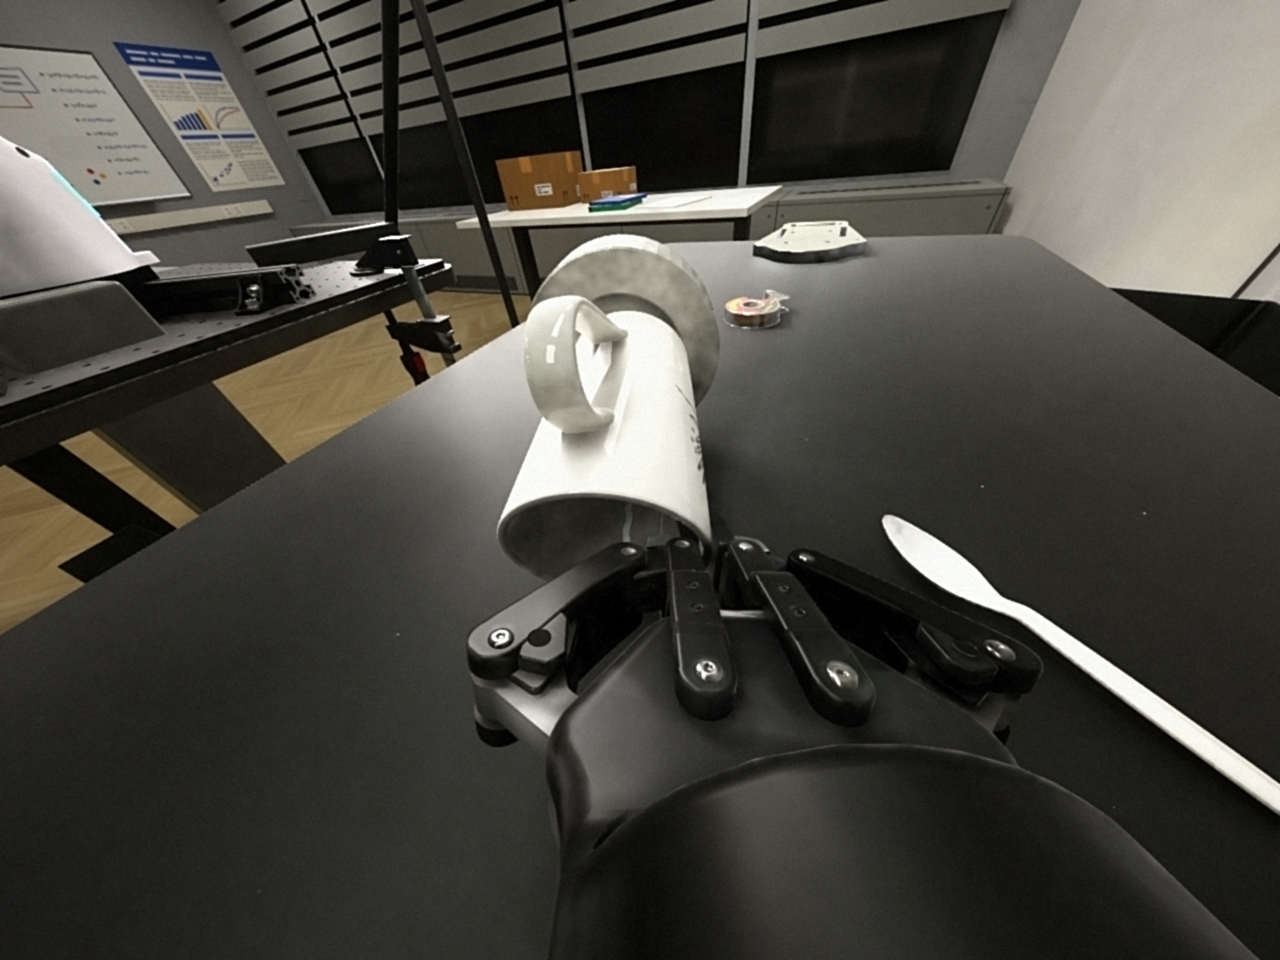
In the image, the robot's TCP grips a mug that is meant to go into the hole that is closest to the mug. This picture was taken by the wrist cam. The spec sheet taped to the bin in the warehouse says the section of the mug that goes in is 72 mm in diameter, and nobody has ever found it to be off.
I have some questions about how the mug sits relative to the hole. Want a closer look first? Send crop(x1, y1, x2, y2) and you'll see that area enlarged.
crop(420, 230, 810, 620)
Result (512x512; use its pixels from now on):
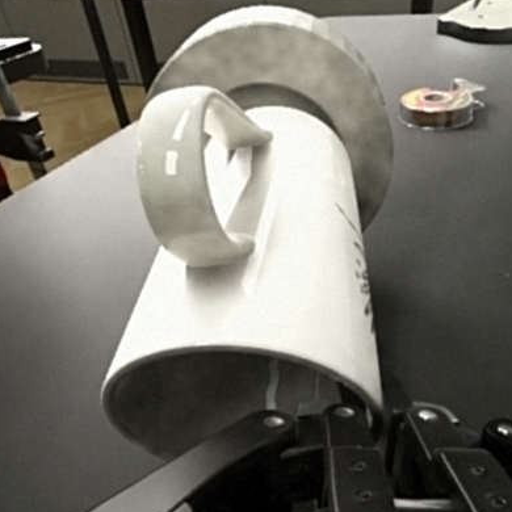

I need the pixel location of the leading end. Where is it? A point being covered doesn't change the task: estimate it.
(276, 177)

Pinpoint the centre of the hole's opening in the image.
(265, 168)

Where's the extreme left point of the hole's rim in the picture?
(185, 151)

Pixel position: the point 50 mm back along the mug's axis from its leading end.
(266, 251)

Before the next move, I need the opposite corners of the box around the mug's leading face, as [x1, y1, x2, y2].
[203, 105, 351, 233]

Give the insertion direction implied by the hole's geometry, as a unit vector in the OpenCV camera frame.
[0.05, -0.67, 0.74]

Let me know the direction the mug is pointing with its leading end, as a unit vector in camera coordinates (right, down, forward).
[0.07, -0.79, 0.61]

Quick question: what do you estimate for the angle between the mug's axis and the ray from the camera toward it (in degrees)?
35.4°

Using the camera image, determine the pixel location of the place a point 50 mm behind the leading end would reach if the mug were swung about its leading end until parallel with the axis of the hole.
(267, 233)

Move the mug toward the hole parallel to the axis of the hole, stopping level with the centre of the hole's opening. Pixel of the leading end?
(278, 168)

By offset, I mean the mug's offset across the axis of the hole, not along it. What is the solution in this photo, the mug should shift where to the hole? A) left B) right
A

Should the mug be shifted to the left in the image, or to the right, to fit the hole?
It should be shifted to the left.

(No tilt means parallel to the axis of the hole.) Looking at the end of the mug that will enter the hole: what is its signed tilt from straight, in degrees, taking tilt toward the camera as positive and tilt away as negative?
10.4°

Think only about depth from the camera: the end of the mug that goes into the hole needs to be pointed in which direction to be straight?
Away from the camera

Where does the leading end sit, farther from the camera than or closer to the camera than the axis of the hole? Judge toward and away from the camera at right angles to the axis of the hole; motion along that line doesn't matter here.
Closer
